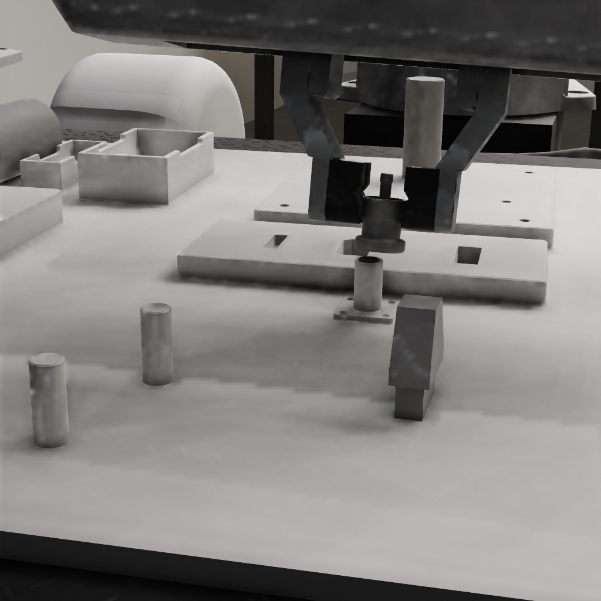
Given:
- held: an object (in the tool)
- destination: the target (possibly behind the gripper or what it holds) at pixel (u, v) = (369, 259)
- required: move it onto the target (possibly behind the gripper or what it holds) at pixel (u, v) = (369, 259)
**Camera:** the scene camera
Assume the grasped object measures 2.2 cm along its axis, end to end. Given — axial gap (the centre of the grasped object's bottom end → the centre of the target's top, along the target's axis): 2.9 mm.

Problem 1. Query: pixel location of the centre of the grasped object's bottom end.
[379, 249]
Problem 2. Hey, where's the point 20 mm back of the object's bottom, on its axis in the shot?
[386, 180]
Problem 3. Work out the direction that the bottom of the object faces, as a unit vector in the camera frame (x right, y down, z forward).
[-0.09, 0.98, 0.17]
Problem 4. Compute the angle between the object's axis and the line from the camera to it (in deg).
83.3°
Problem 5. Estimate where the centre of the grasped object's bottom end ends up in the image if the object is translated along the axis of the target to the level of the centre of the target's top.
[379, 259]
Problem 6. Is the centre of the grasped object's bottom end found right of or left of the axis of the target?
right
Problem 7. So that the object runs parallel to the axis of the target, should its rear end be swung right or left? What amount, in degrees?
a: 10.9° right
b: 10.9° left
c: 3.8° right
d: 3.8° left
d
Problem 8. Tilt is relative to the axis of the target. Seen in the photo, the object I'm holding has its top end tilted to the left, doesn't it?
No
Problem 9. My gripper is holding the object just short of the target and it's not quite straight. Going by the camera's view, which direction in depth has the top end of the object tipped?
Away from the camera
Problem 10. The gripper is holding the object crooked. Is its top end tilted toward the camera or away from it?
away
